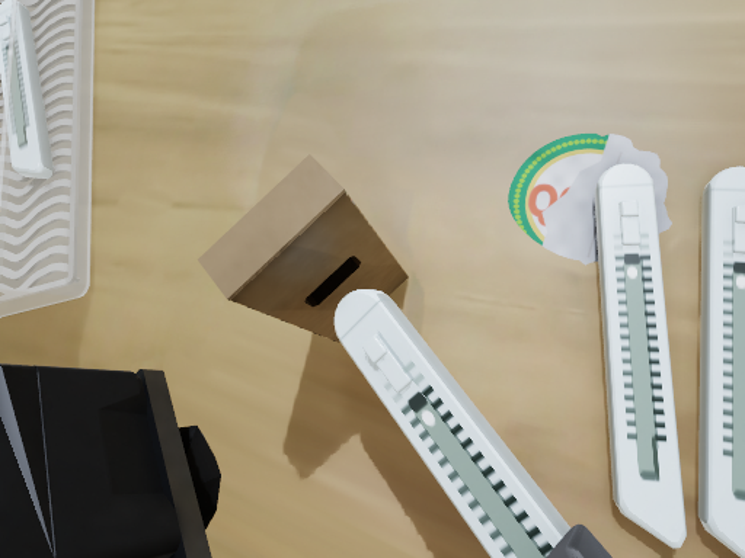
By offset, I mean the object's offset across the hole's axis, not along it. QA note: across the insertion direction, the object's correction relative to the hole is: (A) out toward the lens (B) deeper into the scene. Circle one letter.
B
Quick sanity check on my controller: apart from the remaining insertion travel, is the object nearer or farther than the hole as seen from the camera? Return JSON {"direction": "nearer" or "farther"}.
{"direction": "nearer"}
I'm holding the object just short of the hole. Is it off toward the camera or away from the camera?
It's off toward the camera.
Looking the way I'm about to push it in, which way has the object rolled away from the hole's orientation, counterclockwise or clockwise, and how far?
Counterclockwise, 18°.
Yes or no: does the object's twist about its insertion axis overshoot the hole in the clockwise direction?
No
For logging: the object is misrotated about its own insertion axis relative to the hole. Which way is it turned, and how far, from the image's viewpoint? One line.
counterclockwise 18 degrees
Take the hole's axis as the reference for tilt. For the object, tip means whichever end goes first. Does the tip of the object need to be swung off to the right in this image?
No.
